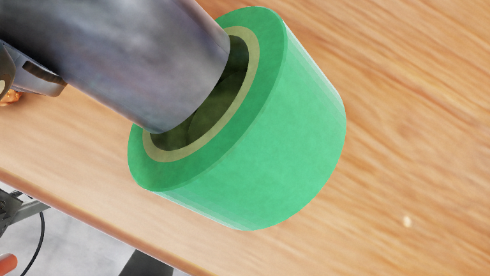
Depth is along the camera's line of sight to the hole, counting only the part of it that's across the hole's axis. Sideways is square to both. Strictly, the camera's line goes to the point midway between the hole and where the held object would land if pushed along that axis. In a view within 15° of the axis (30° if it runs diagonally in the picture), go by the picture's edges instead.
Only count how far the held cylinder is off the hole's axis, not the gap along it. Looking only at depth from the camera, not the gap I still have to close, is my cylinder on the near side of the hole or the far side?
It's on the far side.

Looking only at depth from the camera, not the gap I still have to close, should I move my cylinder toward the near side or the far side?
Toward the near side.

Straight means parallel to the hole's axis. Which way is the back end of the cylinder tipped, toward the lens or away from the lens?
Away from the lens

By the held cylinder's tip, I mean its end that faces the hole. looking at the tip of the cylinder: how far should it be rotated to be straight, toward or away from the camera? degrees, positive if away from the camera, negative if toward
+2°
